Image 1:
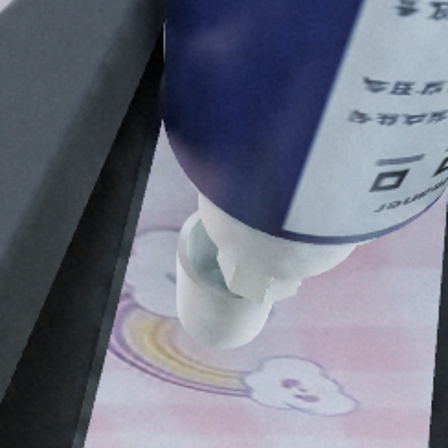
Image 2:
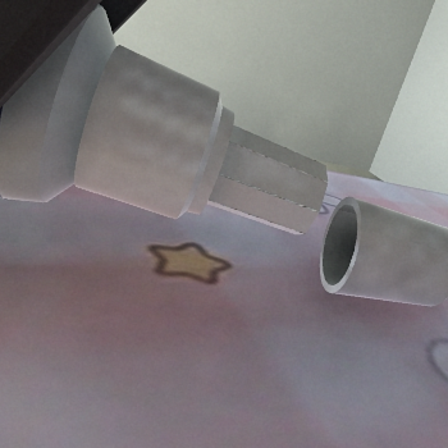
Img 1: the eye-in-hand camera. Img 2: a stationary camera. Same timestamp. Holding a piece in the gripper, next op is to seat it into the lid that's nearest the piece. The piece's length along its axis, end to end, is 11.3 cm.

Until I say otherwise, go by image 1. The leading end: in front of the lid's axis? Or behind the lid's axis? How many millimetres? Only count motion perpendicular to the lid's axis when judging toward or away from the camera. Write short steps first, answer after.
Image 1: leading end at (262, 261), lid at (233, 247)
Image 2: leading end at (310, 200), lid at (338, 244)
Let g be the gap along the axis, d the offset away from image 1's camera, and s the offset to the right in image 1
s ≈ 4.9 mm
In image 1 it looks -1.2 mm out along the axis: 0.51 g + 0.86 d - 0.03 s = -1.2
In image 2 it looks 6.8 mm out along the axis: 0.93 g + 0.17 d + 0.33 s = 6.8
Solving: g = 6.5 mm, d = -5.1 mm
=> 5.1 mm in front
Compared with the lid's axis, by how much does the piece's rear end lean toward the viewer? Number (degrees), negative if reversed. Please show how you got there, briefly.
Leading end at (262, 261)
50 mm back along its center line: (328, 66)
If it were straight, that would be at (324, 21)
The difference has a component of 40.2 px toward the viewer
At about 7.01 px/mm, that's 40.2 / 7.01 = 5.7 mm
Its rear end leans asin(5.7 / 50) = 7° that way, so its leading end points away from the viewer
=> 7
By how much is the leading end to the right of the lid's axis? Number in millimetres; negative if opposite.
4.9
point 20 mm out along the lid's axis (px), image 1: (247, 177)
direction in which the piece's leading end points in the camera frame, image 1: [-0.12, 0.51, 0.85]
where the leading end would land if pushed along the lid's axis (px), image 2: (342, 209)
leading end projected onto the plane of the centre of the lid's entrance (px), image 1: (257, 281)
